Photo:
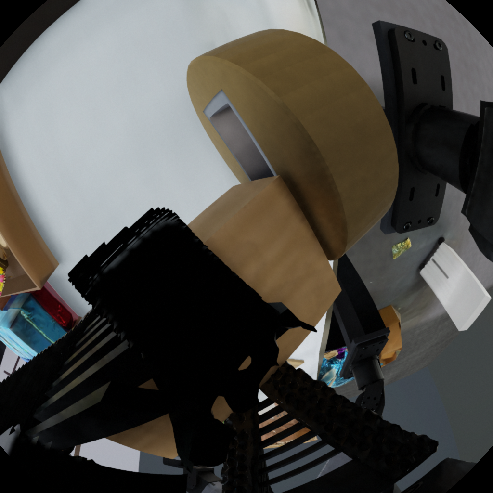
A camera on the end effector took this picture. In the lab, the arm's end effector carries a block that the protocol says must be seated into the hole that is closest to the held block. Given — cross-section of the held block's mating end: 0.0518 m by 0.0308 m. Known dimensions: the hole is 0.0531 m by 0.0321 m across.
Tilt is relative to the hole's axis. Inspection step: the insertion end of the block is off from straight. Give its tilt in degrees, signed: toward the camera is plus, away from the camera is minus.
-15°
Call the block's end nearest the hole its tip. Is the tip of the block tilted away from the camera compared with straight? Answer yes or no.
yes
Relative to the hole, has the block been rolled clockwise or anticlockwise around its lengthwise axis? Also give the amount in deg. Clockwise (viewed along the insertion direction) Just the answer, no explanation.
anticlockwise, 6 deg
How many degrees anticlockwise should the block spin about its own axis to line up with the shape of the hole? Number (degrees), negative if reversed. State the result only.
-6
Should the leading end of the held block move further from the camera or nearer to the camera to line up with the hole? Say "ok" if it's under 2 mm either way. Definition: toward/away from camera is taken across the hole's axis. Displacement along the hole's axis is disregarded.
further
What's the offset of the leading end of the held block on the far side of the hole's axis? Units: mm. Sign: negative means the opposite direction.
-3.8
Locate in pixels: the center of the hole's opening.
x=253, y=167
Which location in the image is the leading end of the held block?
x=289, y=236
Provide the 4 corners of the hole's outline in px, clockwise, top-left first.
x=208, y=118, x=227, y=102, x=303, y=229, x=268, y=208
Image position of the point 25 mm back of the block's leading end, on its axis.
x=244, y=285
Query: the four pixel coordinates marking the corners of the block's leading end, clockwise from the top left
x=233, y=185, x=281, y=173, x=342, y=289, x=293, y=272
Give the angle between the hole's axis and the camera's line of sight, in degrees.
75 deg
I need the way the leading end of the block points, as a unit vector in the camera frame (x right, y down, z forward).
[0.68, -0.68, 0.27]
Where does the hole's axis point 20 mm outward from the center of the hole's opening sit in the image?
x=213, y=197
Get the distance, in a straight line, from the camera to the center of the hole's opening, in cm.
8.8 cm
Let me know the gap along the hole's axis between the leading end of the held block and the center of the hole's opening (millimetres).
6.3 mm
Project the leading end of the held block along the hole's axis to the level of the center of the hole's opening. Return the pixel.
x=302, y=226
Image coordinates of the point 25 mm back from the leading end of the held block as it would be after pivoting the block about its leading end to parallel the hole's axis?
x=237, y=278
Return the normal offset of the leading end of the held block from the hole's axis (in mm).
30.0 mm
